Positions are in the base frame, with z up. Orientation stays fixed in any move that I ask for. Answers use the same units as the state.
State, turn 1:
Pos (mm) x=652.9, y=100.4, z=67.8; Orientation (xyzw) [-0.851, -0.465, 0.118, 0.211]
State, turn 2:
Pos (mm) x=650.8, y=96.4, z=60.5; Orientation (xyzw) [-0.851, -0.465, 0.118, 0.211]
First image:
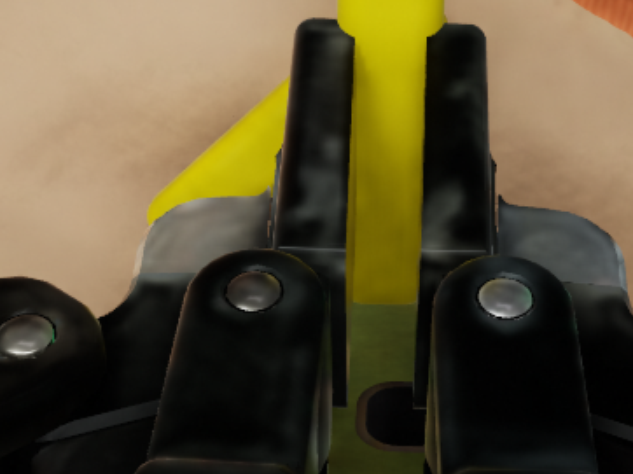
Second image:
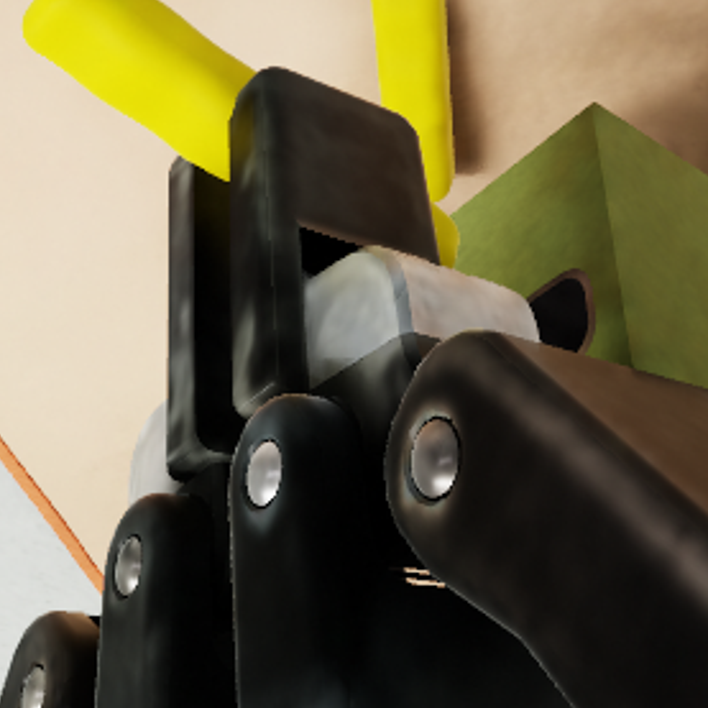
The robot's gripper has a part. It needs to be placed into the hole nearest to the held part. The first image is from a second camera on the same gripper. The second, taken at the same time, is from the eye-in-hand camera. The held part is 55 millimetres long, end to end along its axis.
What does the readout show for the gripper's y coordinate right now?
96.4
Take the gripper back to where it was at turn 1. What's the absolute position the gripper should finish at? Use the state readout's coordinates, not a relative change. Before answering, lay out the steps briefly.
Now at x=650.8, y=96.4, z=60.5
Move by x=2.1, y=4.0, z=7.3
x: 650.8 + 2.1 = 652.9
y: 96.4 + 4.0 = 100.4
z: 60.5 + 7.3 = 67.8
So: x=652.9, y=100.4, z=67.8
